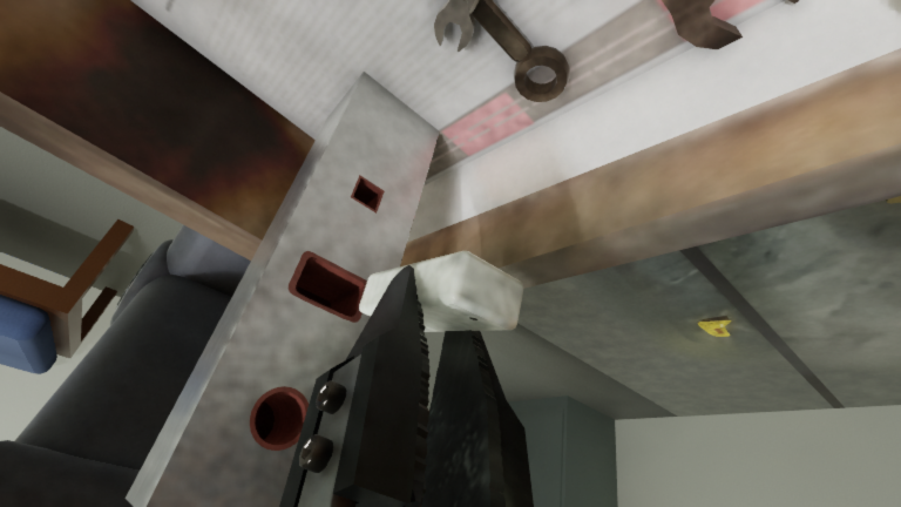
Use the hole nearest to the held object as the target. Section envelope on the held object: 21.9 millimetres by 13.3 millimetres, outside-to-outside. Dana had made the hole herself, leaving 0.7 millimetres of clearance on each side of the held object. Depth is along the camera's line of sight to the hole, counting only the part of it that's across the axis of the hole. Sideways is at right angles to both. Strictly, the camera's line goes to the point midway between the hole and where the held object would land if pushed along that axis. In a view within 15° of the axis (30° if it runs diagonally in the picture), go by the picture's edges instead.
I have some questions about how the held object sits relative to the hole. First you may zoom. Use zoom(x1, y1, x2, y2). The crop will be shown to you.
zoom(250, 200, 530, 480)
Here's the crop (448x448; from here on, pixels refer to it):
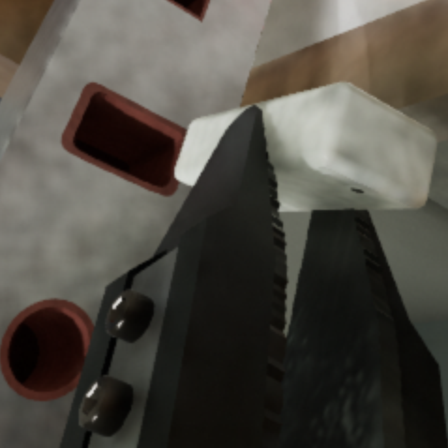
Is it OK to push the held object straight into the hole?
Not yet. Swing the held object's tail end 8° up in the image and 7° away from the camera, pivoting on its leading end. Roll it 4° clockwise, as seen from its tail end. Move the held object 14.3 mm up in the image and 3.8 mm towards the camera. Then guide it straight in.
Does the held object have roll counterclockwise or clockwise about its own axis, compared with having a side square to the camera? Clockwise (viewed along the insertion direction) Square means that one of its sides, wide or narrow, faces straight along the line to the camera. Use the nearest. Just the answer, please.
clockwise
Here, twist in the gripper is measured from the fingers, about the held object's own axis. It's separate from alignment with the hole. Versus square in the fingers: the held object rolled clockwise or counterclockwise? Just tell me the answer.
counterclockwise
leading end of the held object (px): (224, 166)
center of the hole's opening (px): (131, 140)
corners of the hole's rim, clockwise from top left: (95, 88), (185, 134), (166, 191), (69, 146)
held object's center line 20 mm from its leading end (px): (281, 159)
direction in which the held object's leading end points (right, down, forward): [-0.62, 0.16, 0.77]
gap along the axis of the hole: 21.2 mm
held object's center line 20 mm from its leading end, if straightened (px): (283, 140)
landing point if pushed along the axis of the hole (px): (174, 189)
